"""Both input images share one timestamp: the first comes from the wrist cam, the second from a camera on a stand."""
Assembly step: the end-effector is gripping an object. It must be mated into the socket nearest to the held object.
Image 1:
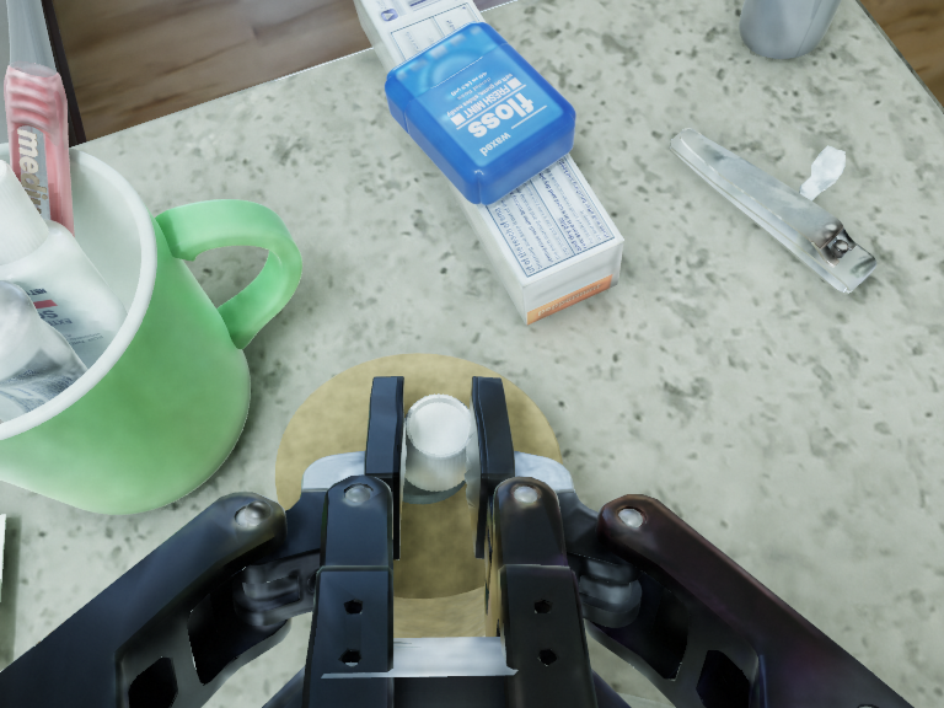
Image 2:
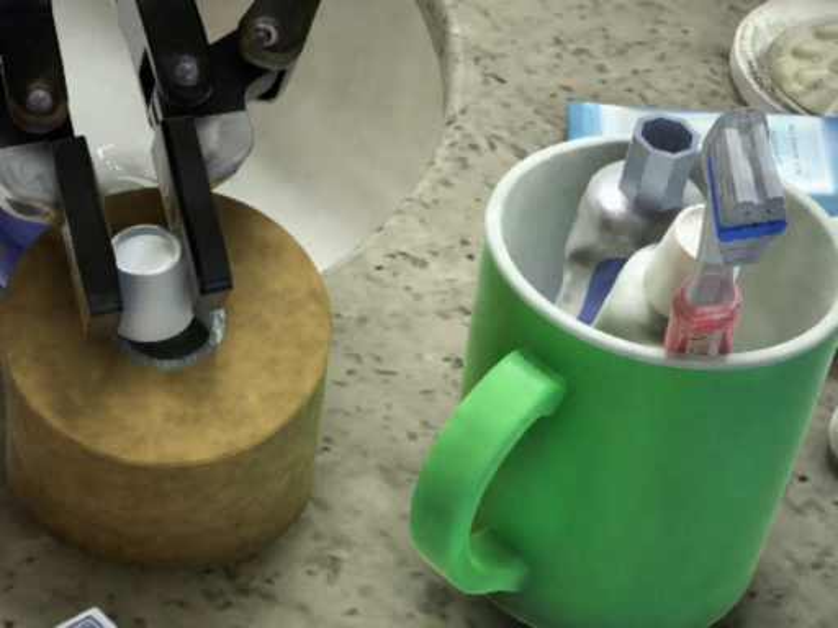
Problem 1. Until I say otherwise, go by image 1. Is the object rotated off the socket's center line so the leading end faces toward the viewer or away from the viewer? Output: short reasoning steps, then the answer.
If it were straight, the object would be seen about 33° from end-on
It's seen about 20° from end-on
Its rear end leans 33 - 20 = 13° toward the viewer, so its leading end points away from the viewer
Final answer: away
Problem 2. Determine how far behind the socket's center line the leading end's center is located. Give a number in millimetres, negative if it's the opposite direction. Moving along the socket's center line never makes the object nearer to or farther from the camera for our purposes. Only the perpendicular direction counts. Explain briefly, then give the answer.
Image 1: leading end at (435, 455), socket at (421, 460)
Image 2: leading end at (150, 312), socket at (166, 319)
Let g be the gap along the axis, d the offset away from image 1's camera, and s the offset to the right in image 1
s ≈ 3.3 mm
In image 1 it looks 1.3 mm out along the axis: 0.54 g + 0.84 d - 0.01 s = 1.3
In image 2 it looks 1.5 mm out along the axis: 0.53 g - 0.83 d - 0.17 s = 1.5
Solving: g = 3.2 mm, d = -0.5 mm
Final answer: -0.5
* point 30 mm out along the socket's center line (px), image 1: (425, 383)
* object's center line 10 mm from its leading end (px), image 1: (437, 440)
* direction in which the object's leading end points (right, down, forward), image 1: [-0.08, 0.45, 0.89]
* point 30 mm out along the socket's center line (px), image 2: (167, 239)
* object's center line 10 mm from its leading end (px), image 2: (147, 277)
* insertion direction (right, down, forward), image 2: [-0.10, 0.53, 0.84]
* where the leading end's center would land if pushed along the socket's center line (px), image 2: (150, 320)
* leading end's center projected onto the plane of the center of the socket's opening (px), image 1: (435, 463)
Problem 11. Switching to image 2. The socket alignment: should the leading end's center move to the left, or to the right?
right
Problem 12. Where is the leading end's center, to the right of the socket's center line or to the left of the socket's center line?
left
